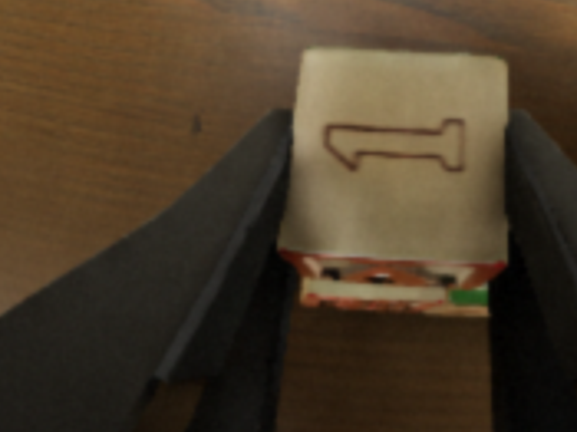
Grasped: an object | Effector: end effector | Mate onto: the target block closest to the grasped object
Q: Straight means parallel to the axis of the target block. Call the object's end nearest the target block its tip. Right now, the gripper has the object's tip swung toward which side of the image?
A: Right

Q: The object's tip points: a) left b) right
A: b

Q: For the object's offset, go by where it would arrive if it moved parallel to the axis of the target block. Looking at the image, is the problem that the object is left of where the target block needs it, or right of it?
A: It's left of it.
